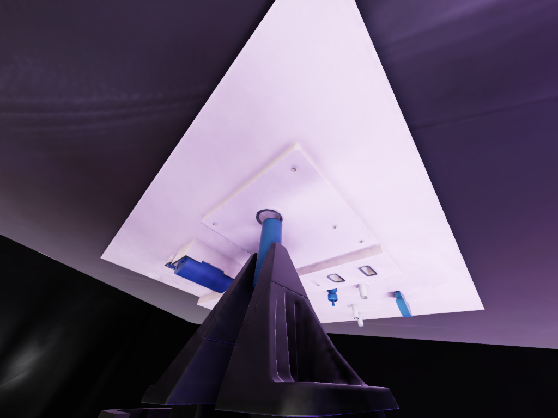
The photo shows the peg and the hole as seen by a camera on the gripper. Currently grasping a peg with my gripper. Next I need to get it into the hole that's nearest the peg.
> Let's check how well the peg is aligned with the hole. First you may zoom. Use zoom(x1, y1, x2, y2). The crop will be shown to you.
zoom(230, 170, 330, 270)
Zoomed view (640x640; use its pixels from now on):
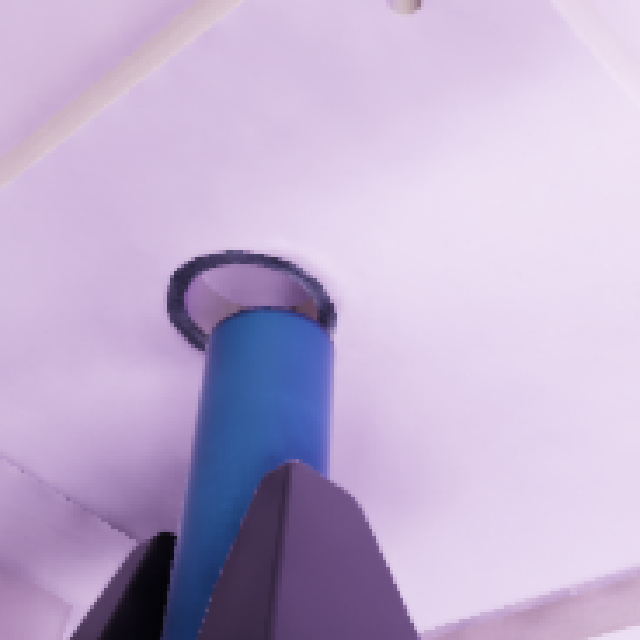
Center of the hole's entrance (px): [250, 312]
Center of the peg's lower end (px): [271, 349]
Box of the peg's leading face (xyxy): [207, 303, 335, 392]
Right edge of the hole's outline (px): [317, 325]
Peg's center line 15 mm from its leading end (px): [262, 446]
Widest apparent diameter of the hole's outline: 136 px
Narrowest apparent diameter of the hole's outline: 89 px
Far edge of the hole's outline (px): [242, 354]
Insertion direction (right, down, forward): [0.12, -0.70, 0.71]
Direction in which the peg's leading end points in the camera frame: [0.04, -0.66, 0.75]
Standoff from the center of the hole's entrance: 5 mm
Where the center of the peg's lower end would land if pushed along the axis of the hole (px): [277, 317]

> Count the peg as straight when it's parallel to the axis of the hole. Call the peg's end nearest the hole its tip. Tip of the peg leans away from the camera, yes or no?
Yes

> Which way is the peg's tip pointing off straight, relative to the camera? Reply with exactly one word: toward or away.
away
